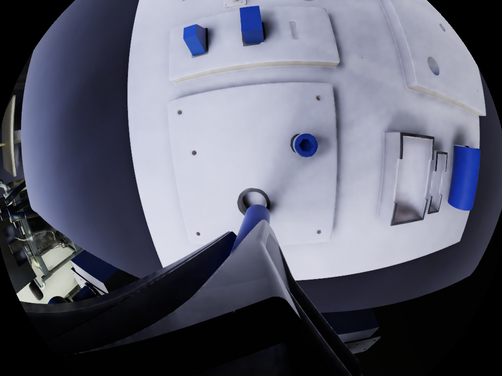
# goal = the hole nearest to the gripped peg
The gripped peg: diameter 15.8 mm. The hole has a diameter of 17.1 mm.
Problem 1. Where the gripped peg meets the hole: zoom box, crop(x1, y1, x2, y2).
crop(200, 150, 300, 250)
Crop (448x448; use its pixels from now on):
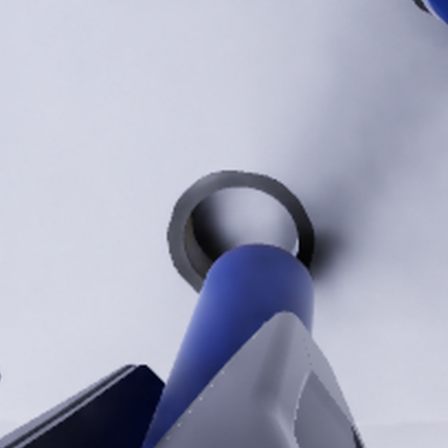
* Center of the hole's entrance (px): (240, 241)
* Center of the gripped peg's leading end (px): (259, 293)
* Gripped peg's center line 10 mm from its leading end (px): (252, 325)
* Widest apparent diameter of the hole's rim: 116 px
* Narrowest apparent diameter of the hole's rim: 106 px
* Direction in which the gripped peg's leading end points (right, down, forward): [0.13, -0.28, 0.95]
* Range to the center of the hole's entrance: 11.8 cm
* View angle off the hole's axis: 22°
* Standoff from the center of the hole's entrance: 6.5 mm
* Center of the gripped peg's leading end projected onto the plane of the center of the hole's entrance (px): (262, 275)

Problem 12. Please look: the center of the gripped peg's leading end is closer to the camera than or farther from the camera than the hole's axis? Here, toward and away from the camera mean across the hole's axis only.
Farther

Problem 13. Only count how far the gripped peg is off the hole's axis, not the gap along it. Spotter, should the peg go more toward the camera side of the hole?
Yes
